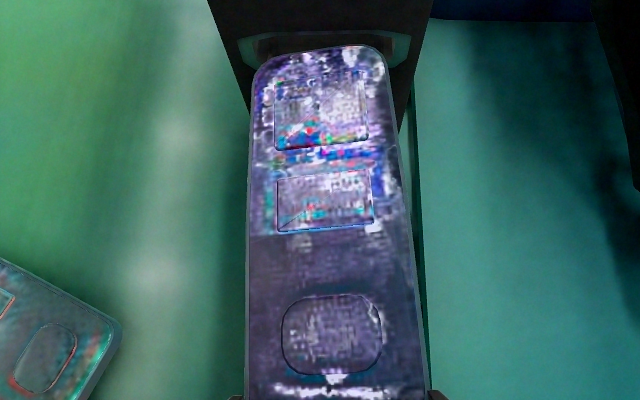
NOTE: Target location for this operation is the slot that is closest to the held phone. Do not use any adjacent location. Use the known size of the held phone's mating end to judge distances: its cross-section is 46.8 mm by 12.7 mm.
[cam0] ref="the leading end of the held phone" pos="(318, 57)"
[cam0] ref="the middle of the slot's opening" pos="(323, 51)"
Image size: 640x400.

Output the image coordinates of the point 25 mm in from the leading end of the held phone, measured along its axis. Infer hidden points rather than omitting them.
(321, 116)
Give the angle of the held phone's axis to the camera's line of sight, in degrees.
48
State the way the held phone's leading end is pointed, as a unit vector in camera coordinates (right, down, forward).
[-0.04, -0.93, 0.37]
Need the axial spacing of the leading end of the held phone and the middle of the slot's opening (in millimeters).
3
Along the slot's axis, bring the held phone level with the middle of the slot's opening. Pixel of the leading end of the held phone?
(318, 51)
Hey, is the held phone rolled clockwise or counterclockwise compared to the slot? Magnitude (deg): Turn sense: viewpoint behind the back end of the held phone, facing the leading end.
7° counterclockwise
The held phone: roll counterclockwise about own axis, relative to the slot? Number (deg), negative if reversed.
7
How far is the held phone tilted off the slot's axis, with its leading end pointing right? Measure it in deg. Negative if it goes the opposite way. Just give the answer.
-3
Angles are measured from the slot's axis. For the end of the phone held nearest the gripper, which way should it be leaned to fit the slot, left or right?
left
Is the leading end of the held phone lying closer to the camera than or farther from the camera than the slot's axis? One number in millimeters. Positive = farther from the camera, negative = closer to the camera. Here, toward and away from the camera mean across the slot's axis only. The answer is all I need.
0
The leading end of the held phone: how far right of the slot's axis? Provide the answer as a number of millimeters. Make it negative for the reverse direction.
-2
